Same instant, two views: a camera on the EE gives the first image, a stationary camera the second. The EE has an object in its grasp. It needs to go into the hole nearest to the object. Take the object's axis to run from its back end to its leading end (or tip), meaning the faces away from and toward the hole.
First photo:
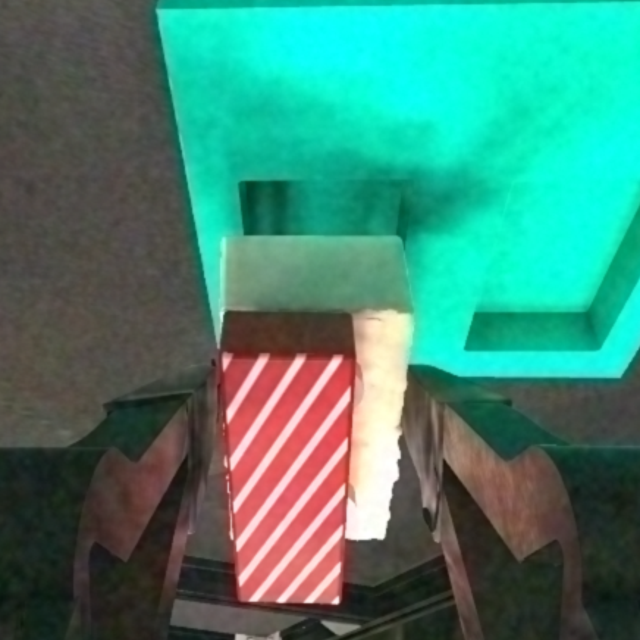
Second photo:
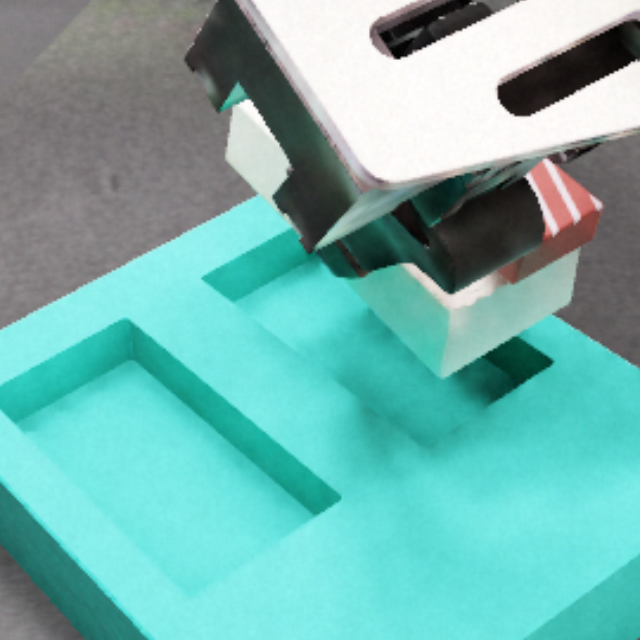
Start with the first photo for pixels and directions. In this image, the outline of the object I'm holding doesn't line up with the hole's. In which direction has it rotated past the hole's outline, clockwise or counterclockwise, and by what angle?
Clockwise, 2°.
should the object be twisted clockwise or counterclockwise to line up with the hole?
counterclockwise
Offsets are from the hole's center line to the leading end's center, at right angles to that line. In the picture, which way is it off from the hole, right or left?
left
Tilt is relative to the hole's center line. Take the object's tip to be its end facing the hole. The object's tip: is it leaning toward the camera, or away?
away
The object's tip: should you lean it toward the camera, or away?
toward
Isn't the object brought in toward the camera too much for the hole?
Yes
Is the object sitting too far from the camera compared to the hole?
No
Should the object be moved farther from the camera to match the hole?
Yes
